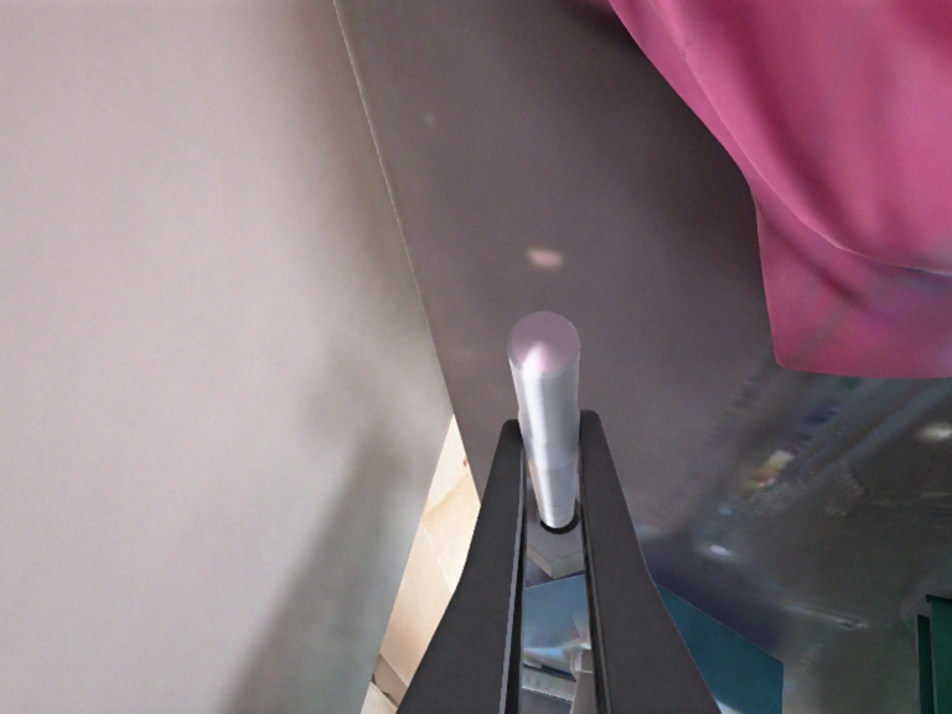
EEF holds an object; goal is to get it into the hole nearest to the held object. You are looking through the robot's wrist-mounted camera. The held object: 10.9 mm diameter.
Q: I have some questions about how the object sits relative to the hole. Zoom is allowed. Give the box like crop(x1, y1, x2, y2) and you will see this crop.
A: crop(480, 460, 610, 590)
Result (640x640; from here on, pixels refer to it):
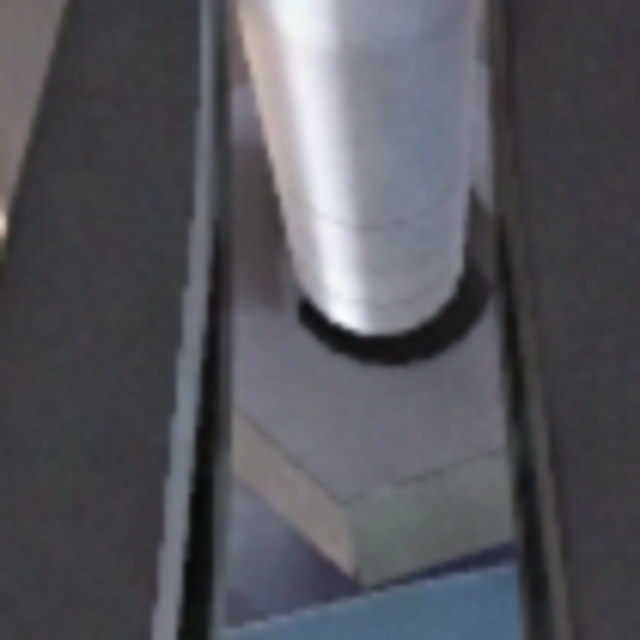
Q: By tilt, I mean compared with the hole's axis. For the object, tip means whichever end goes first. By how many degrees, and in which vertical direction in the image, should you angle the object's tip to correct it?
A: 5° down
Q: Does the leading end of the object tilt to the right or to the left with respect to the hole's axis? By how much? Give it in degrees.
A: left, 1°
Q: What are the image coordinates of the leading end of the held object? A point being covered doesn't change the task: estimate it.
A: (377, 248)
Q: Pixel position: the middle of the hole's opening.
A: (387, 255)
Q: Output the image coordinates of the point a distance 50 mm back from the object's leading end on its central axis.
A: (365, 89)
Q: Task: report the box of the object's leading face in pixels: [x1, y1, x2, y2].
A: [292, 163, 463, 335]
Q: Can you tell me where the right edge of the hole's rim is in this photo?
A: (499, 251)
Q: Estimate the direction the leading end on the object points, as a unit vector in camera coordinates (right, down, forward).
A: [0.12, 0.36, 0.92]
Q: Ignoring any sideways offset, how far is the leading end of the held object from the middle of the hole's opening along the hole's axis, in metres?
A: Unclear when looking along the axis: probably 0.0000 to 0.0120 m. A side view would settle it.
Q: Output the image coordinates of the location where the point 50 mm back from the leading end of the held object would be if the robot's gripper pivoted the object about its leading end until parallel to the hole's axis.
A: (337, 2)
